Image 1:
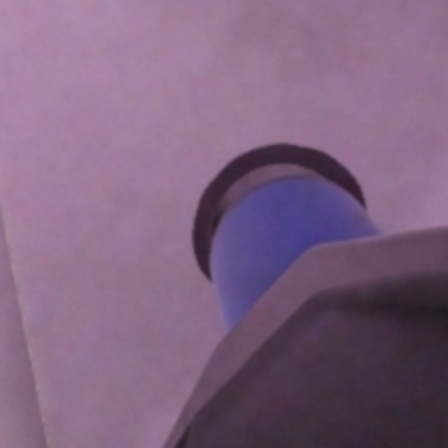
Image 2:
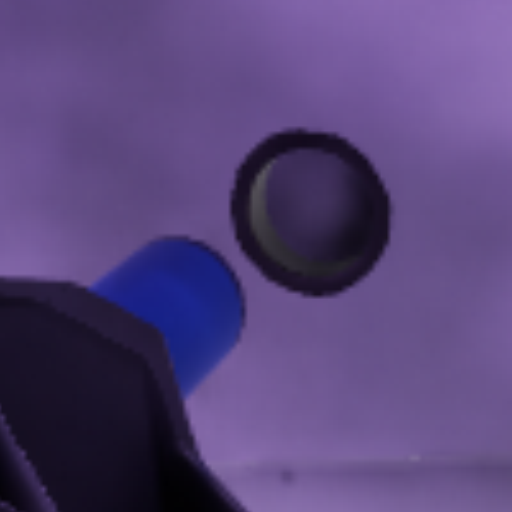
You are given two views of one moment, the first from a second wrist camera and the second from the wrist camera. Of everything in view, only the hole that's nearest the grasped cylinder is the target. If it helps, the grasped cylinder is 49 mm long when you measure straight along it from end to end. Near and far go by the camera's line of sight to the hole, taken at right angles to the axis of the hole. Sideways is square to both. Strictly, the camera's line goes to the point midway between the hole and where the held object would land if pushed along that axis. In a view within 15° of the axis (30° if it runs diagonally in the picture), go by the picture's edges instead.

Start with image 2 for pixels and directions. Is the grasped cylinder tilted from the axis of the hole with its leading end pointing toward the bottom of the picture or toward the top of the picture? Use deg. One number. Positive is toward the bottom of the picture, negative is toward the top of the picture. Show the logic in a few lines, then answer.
Leading end at (181, 303)
10 mm back along its center line: (152, 328)
If it were straight, that would be at (154, 327)
The difference has a component of 1.1 px toward the bottom of the picture
At about 8.81 px/mm, that's 1.1 / 8.81 = 0.1 mm
Its tail end leans asin(0.1 / 10) = 1° that way, so its leading end points toward the top of the picture
Final answer: -1

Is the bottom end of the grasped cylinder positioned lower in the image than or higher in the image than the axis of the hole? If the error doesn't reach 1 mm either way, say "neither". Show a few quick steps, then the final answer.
Leading end at (181, 303), hole at (310, 213)
Gap along the axis ≈ 32.9 mm
Pushed straight in, it lands at (256, 235)
Its miss has a component of 26.3 px toward the bottom of the picture
Scale that way ≈ 7.48 px/mm
Offset = 26.3 / 7.48 = 3.5 mm
Final answer: lower
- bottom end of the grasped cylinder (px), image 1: (294, 256)
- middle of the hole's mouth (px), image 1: (280, 230)
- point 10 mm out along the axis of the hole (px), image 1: (293, 255)
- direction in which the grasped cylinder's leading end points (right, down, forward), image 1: [-0.12, -0.12, 0.99]
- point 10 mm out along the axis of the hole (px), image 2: (291, 231)
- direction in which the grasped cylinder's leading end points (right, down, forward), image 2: [0.31, -0.02, 0.95]
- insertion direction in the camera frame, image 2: [0.29, -0.01, 0.96]
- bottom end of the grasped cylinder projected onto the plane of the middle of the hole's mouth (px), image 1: (251, 173)
